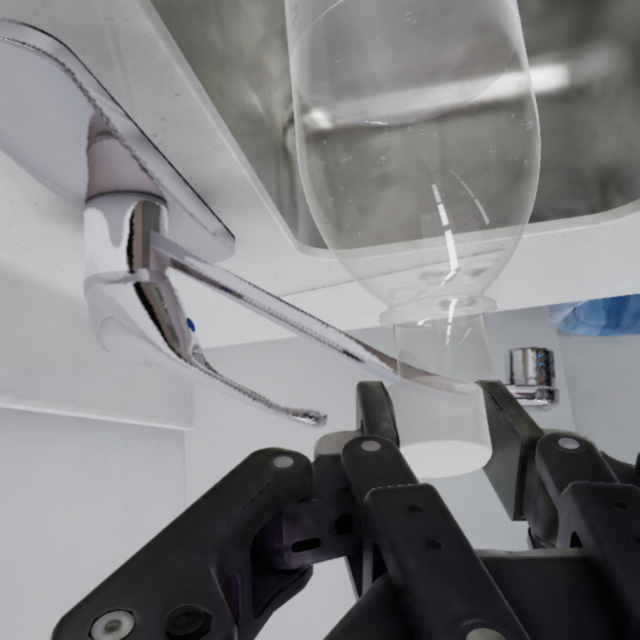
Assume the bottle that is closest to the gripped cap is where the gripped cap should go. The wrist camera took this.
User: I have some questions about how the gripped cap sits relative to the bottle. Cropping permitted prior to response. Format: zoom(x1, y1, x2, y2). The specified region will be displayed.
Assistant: zoom(280, 250, 550, 520)
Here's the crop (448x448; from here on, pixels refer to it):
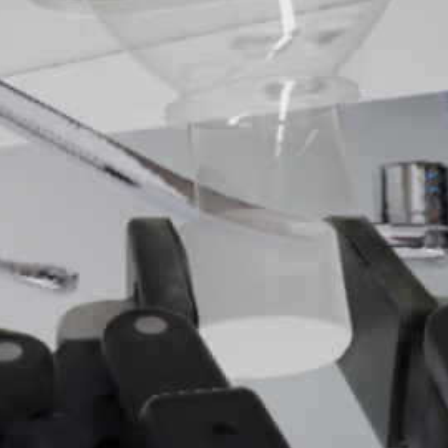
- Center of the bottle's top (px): (261, 112)
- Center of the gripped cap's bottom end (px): (247, 247)
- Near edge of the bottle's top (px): (260, 88)
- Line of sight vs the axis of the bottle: 77°
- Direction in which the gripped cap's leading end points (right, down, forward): [-0.01, -0.85, 0.52]
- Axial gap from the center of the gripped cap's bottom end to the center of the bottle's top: 22.7 mm
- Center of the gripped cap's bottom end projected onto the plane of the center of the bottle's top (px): (230, 116)
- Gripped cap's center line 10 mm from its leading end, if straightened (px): (255, 308)

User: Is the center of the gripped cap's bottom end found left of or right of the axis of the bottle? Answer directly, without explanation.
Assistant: Left

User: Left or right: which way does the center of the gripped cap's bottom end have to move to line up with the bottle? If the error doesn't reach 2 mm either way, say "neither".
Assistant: Right

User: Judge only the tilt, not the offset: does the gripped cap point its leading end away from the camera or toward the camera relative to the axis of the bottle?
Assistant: Away

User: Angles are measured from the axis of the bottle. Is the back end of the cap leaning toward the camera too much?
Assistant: Yes
